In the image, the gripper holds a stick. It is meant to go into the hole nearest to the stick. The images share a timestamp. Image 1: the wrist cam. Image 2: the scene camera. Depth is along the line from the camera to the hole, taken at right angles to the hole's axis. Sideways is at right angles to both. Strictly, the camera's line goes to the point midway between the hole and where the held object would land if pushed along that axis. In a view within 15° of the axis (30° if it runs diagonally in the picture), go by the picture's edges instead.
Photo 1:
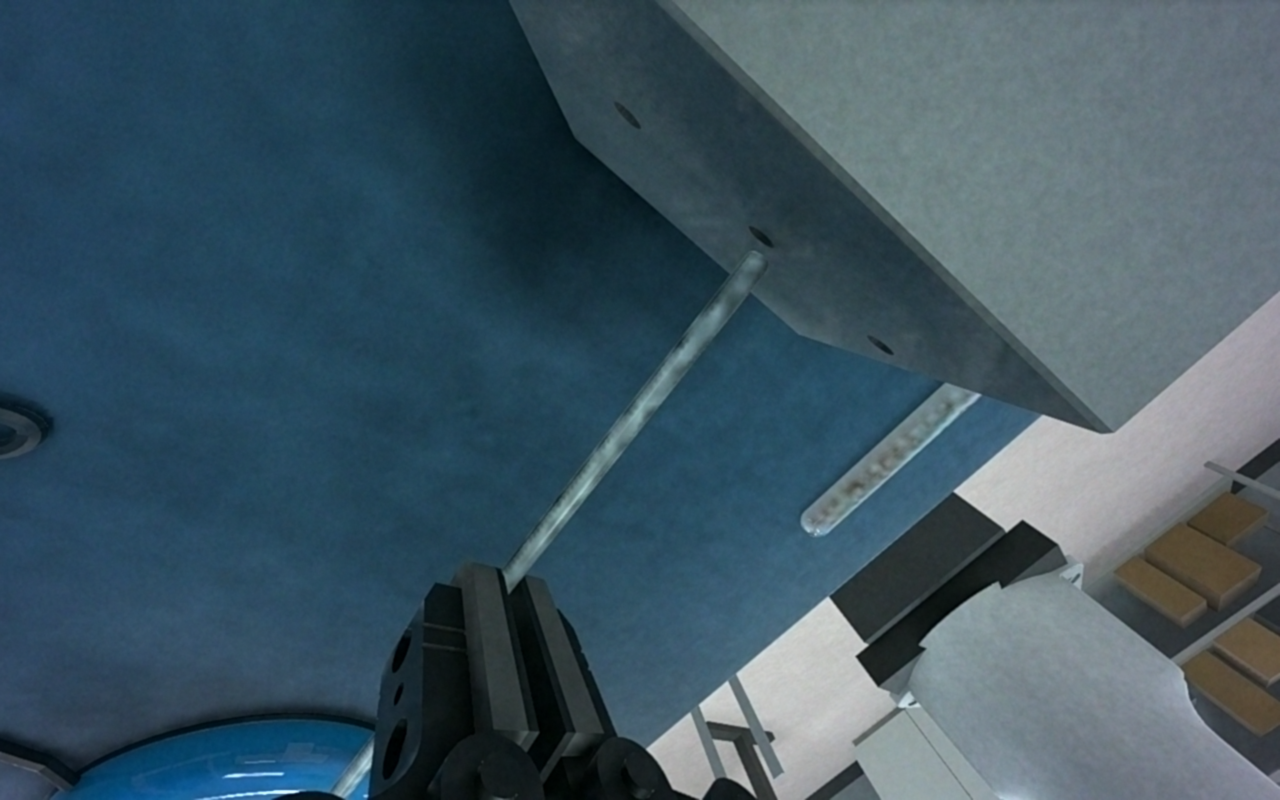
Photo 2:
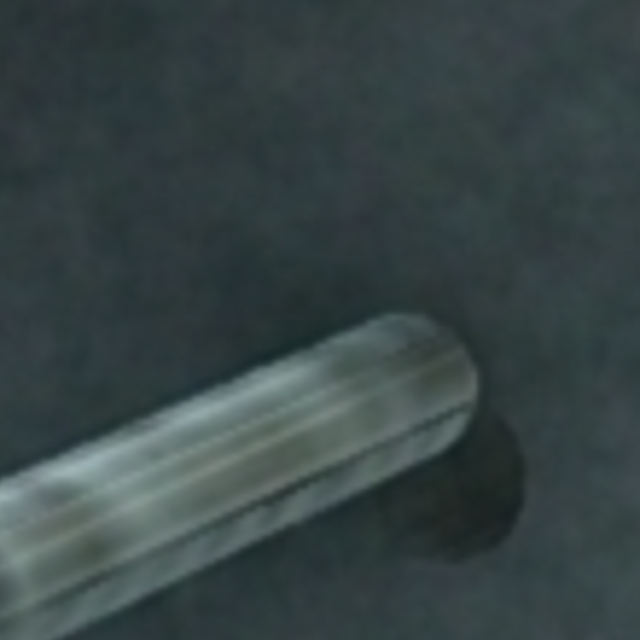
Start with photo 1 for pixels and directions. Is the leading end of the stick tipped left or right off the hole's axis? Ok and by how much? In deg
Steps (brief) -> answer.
Leading end at [761, 256]
50 mm back along its center line: [584, 481]
If it were straight, that would be at [576, 475]
The difference has a component of 9.4 px right
At about 5.37 px/mm, that's 9.4 / 5.37 = 1.8 mm
Its rear end leans asin(1.8 / 50) = 2° that way, so its leading end points left
Answer: 2° left
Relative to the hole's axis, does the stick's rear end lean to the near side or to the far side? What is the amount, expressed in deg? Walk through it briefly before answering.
If it were straight, the stick would be seen about 79° from end-on
It's seen about 79° from end-on
Its rear end leans 79 - 79 = 0°
Answer: 0°
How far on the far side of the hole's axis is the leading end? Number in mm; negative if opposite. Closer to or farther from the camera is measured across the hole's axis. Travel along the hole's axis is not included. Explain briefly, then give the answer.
Photo 1: leading end at [761, 256], hole at [761, 237]
Photo 2: leading end at [420, 379], hole at [441, 474]
Let g be the gap along the axis, d the offset away from photo 1's camera, and s the offset to the right in photo 1
s ≈ 2.0 mm
In photo 1 it looks 2.1 mm out along the axis: 0.97 g + 0.22 d = 2.1
In photo 2 it looks -2.8 mm across the axis (down is positive): 1.0 d - 0.03 s = -2.8
Solving: g = 2.8 mm, d = -2.7 mm
Answer: -2.7
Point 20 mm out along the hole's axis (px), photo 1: [683, 330]
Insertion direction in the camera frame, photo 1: [0.63, -0.75, -0.21]
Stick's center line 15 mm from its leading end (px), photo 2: [245, 459]
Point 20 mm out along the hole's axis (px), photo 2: [186, 595]
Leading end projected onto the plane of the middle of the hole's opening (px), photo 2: [453, 364]
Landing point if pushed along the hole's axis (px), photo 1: [773, 241]
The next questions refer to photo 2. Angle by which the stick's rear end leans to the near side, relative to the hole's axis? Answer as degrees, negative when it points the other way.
2
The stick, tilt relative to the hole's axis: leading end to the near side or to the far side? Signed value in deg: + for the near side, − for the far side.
-2
